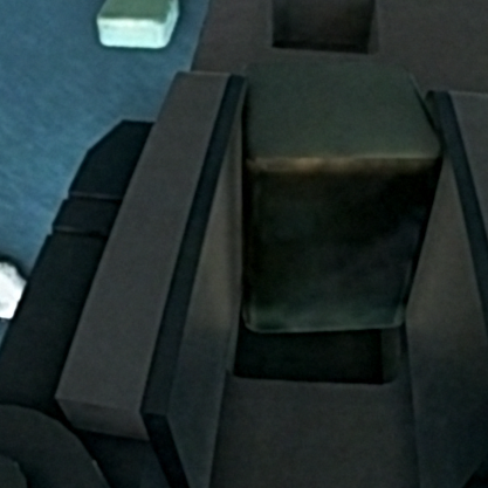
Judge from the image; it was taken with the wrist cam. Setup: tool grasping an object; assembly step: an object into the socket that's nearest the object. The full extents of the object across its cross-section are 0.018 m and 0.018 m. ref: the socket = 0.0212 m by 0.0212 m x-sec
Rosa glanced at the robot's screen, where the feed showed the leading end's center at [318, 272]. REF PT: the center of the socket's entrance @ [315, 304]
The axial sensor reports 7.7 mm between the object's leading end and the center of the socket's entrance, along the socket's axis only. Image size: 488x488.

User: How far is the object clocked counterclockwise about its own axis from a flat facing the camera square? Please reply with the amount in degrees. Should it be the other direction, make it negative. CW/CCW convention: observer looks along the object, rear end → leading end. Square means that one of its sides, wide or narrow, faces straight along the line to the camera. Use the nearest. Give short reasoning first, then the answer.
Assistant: Across its leading end, its midline runs from [241, 274] to [394, 269]
Square to the camera, that would run from [242, 263] to [395, 280]
So it's rolled about 11° counterclockwise
Answer: 11

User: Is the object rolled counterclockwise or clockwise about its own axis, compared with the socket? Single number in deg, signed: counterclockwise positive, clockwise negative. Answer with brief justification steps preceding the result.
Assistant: Across its leading end, its midline runs from [241, 274] to [394, 269]
Matched to the socket, that would run from [241, 267] to [395, 276]
So it's rolled about 7° counterclockwise
Answer: 7

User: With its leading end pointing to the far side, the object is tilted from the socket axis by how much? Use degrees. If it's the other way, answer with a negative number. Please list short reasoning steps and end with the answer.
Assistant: If it were straight, the object would be seen about 32° from end-on
It's seen about 43° from end-on
Its rear end leans 43 - 32 = 11° to the far side, so its leading end points to the near side
Answer: -11

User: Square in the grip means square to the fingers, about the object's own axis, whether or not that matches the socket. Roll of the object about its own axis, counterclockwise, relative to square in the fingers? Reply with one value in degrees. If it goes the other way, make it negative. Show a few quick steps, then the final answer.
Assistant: Across its leading end, its midline runs from [241, 274] to [394, 269]
Square in the fingers, that would run from [241, 266] to [395, 277]
So it's rolled about 8° counterclockwise
Answer: 8
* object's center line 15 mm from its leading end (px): [330, 170]
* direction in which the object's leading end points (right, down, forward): [-0.08, 0.80, 0.59]
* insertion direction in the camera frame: [-0.08, 0.67, 0.74]
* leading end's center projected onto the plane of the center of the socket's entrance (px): [314, 304]
